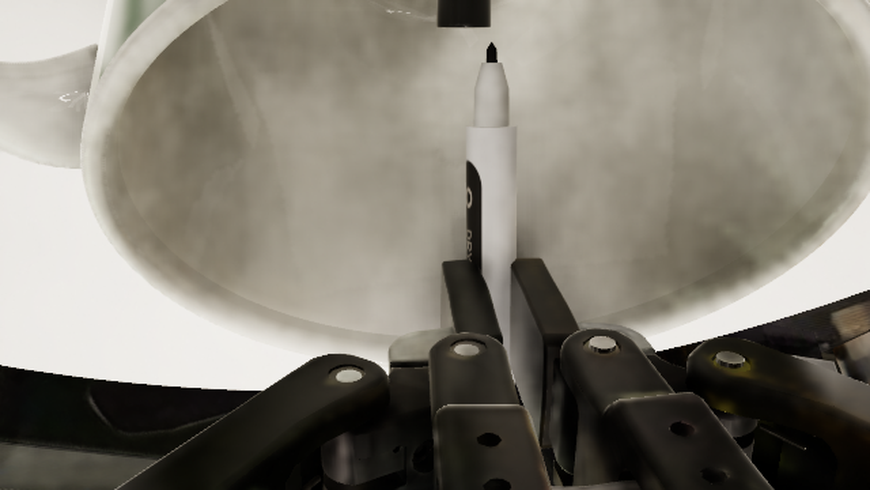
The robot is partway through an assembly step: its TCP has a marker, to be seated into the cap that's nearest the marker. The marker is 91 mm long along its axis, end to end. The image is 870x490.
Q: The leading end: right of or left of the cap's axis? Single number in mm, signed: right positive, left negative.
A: 5.3

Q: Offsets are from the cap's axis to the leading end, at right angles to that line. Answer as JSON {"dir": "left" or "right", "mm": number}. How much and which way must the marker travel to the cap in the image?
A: {"dir": "left", "mm": 5.3}

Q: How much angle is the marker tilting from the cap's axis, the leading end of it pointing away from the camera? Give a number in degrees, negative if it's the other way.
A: 1

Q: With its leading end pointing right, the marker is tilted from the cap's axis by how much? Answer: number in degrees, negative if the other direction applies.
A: -1
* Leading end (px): (491, 41)
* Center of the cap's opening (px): (463, 27)
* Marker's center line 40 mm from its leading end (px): (491, 245)
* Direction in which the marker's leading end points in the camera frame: [-0.01, -0.98, -0.22]
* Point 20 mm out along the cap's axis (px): (463, 134)
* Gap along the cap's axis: 2.5 mm
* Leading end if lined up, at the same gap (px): (463, 41)
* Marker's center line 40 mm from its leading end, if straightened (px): (489, 245)
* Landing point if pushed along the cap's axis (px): (491, 27)
